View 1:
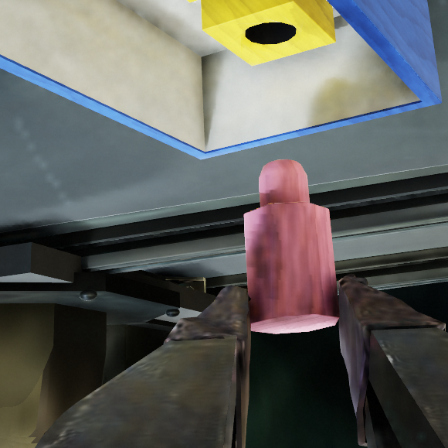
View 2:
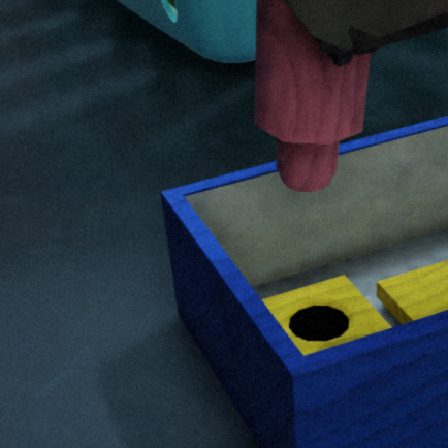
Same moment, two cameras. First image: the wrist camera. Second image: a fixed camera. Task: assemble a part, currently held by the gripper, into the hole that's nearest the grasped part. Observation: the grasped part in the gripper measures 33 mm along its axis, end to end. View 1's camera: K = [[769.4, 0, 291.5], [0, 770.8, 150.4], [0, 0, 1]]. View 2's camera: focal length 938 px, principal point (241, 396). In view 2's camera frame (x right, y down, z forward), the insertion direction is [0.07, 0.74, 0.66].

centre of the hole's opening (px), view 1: (271, 36)
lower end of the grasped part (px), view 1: (281, 165)
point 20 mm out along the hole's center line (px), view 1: (277, 122)
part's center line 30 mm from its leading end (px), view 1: (293, 309)
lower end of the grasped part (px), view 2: (305, 181)
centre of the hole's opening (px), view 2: (318, 319)
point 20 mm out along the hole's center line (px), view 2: (316, 227)
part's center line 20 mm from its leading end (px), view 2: (312, 64)
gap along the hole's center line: 29.2 mm
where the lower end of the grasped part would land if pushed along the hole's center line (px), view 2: (309, 320)
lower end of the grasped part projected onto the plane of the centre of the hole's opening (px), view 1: (272, 40)
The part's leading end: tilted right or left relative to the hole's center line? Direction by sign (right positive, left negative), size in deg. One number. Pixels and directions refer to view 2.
-5
